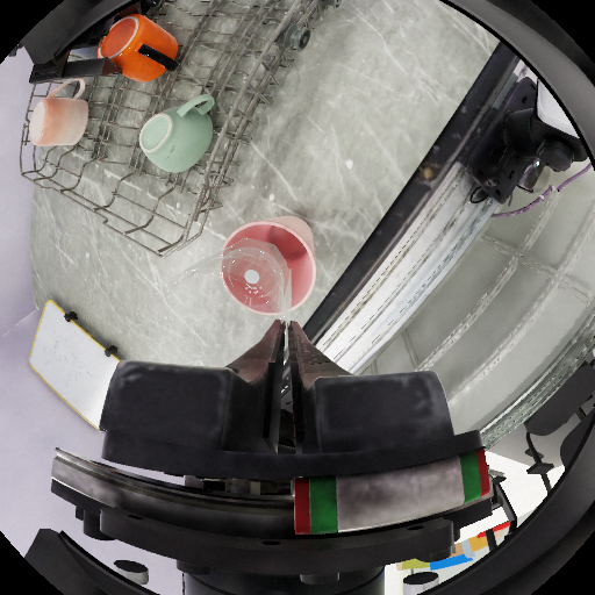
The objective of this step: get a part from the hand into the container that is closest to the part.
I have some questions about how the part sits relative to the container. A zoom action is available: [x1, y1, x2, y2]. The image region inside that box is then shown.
[130, 160, 350, 380]
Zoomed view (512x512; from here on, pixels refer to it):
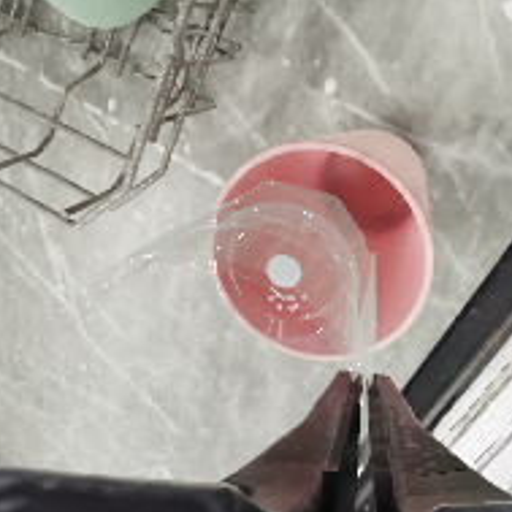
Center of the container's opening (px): (315, 258)
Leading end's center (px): (287, 264)
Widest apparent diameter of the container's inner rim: 219 px
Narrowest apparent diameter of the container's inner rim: 199 px
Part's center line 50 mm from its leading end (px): (249, 330)
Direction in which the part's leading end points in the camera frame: [0.08, -0.47, 0.88]
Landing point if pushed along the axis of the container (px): (290, 261)
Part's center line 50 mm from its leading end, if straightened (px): (240, 324)
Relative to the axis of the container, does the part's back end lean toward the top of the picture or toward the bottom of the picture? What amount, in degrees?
Down, 2 deg
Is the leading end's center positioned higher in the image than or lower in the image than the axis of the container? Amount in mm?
Lower, 1.7 mm
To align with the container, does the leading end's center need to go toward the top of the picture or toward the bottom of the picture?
Up
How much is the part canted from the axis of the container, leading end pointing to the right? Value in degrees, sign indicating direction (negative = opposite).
-3
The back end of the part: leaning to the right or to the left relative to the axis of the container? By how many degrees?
Right, 3 deg
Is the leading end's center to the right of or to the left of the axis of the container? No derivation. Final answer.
Left
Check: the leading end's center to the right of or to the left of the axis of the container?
Left
